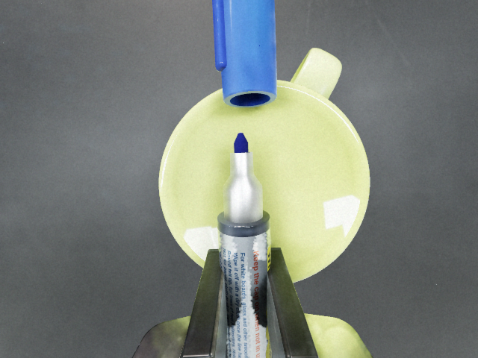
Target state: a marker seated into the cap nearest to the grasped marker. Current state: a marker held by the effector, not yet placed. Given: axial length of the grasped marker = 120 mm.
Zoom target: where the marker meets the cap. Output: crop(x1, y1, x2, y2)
crop(140, 70, 300, 230)
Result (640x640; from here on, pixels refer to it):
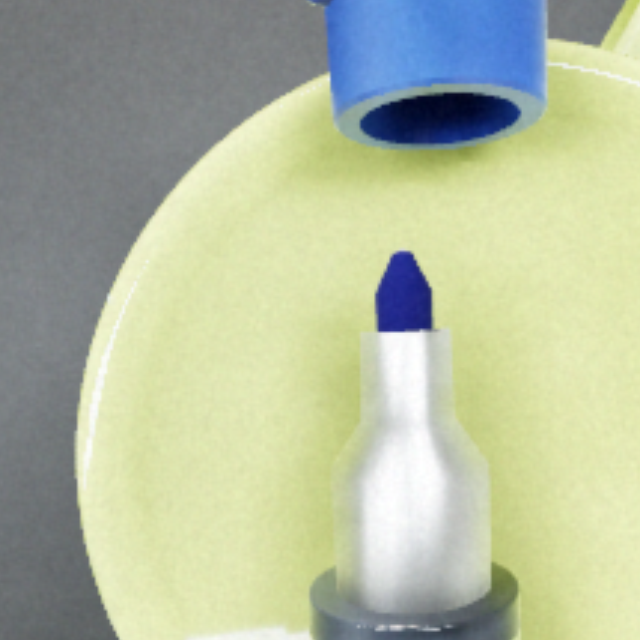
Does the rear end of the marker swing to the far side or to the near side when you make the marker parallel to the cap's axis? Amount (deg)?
5° to the near side
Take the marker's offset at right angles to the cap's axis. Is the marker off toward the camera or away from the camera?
toward the camera
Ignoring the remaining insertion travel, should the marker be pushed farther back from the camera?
Yes.
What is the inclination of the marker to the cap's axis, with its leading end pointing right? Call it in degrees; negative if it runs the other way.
1
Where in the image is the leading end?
(402, 248)
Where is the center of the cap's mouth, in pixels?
(439, 121)
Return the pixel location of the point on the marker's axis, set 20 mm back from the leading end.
(410, 497)
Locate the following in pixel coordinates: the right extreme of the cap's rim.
(520, 115)
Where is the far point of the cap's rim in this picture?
(438, 144)
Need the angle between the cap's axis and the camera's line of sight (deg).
73
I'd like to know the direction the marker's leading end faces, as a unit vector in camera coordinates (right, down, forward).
[-0.04, -0.98, -0.17]
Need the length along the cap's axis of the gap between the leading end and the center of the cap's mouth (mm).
11
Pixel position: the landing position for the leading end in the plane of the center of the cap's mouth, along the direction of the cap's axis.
(395, 107)
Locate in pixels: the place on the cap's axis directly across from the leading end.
(445, 253)
